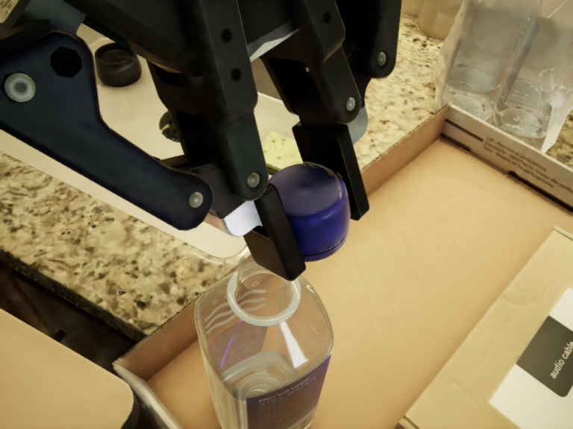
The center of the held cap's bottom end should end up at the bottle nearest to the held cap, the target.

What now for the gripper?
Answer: Tilt the held cap's top 9° right and 3° closer to the camera, pivoting on its bottom. Shift the held cap 16.0 mm left and 2.7 mm farther from the camera. Then push it straight on.
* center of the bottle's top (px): [264, 269]
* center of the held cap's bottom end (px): [308, 230]
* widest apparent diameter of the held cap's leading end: 81 px
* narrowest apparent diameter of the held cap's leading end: 61 px
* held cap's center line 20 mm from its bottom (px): [303, 192]
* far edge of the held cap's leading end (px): [309, 201]
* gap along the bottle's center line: 31.8 mm
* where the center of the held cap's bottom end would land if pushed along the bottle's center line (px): [302, 277]
